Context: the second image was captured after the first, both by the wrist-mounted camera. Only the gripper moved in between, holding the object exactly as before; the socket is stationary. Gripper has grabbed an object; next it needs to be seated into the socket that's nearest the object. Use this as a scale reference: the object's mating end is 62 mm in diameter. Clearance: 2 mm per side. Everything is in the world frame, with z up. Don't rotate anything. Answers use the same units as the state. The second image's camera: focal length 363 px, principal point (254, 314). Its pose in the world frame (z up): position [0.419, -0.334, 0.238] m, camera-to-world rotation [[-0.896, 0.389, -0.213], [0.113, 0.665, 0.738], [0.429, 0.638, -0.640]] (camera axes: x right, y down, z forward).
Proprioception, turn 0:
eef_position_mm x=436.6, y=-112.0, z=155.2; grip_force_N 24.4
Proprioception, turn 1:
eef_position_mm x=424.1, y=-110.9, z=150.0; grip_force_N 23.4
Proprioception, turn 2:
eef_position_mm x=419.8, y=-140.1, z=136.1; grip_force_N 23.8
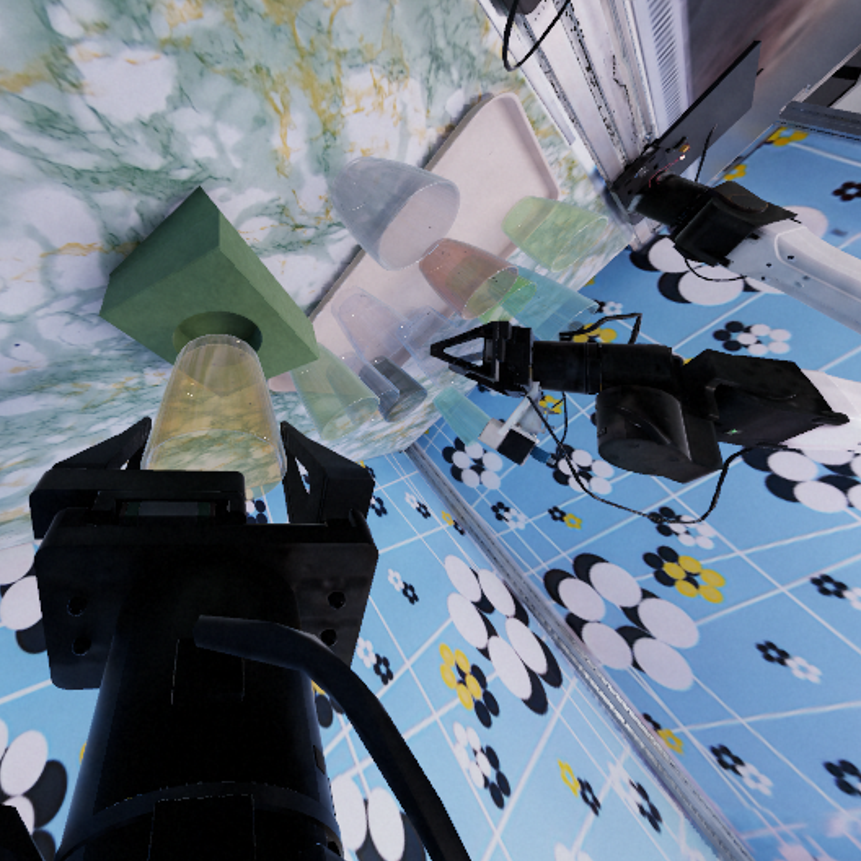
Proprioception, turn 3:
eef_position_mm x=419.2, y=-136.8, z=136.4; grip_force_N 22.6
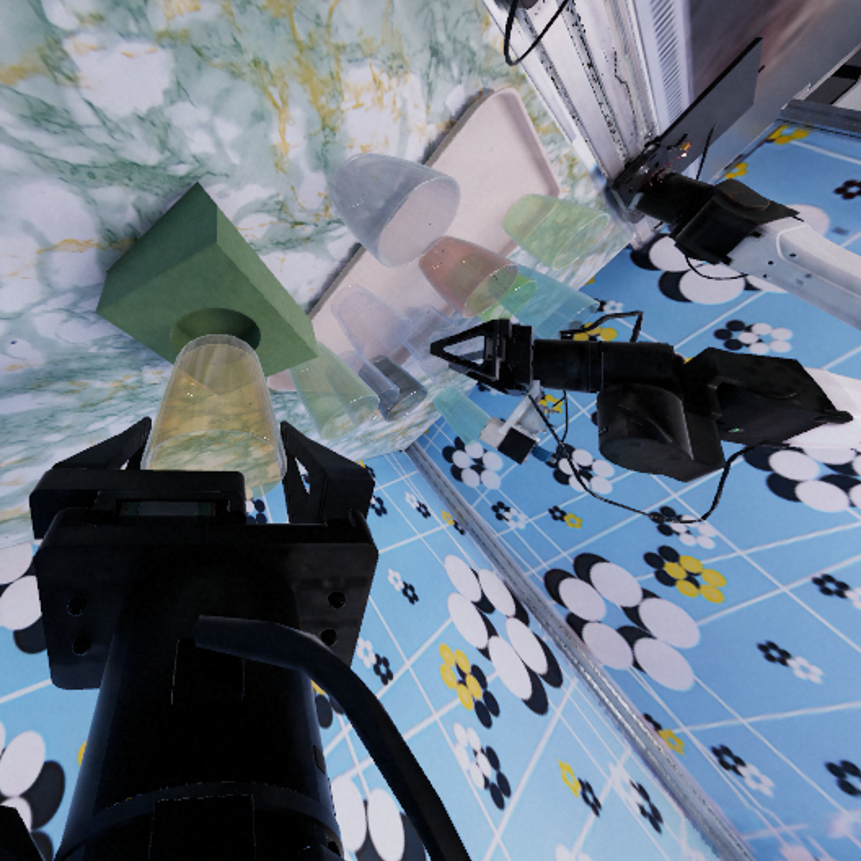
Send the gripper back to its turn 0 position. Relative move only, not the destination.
x=17.4, y=24.8, z=18.8

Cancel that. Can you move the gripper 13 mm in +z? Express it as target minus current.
x=0.0, y=0.0, z=13.0

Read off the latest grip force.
22.6 N
